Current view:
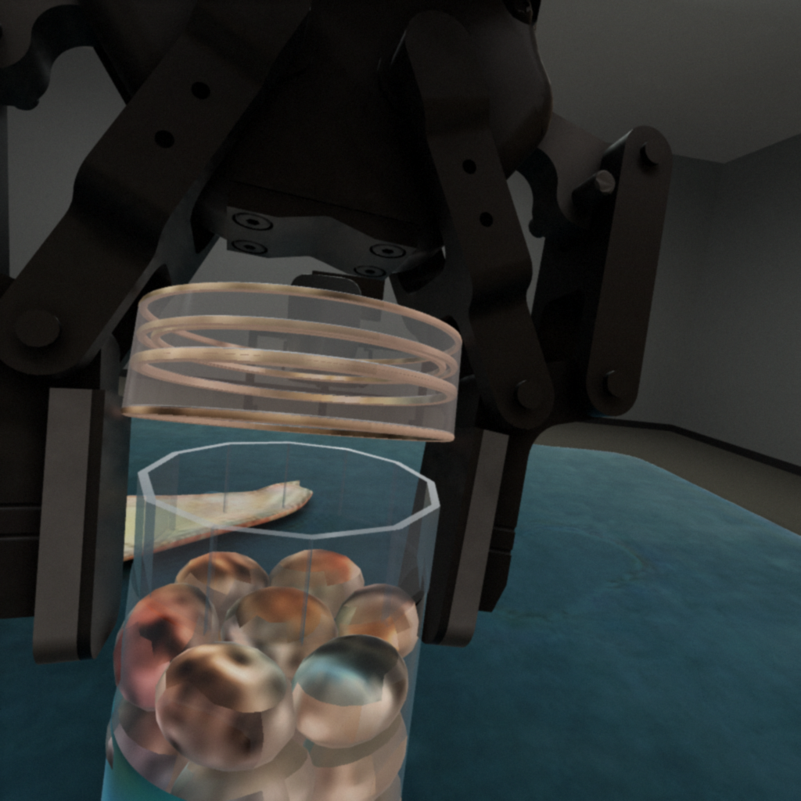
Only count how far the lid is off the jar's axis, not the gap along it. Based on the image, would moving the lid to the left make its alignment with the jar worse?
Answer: Yes
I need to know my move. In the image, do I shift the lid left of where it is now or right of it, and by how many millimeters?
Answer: Right of it, 1 mm
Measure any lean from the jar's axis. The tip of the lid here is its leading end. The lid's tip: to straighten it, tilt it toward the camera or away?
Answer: Away, by 14°.
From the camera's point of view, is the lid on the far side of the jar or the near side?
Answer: The far side
